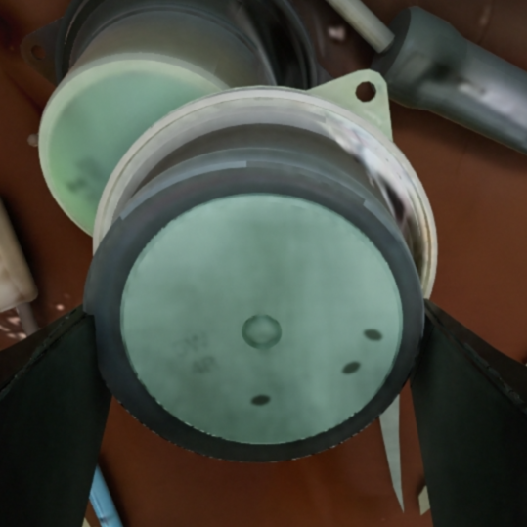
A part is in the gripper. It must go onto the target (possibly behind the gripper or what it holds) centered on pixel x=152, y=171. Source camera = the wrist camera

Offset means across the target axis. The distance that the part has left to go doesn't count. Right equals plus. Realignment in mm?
-30.2 mm
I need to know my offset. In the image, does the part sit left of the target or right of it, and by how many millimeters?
Right of it, 30.2 mm
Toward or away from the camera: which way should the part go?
Toward the camera
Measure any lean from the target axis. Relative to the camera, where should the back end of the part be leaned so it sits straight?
Away from the camera
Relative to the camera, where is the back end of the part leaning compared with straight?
Toward the camera
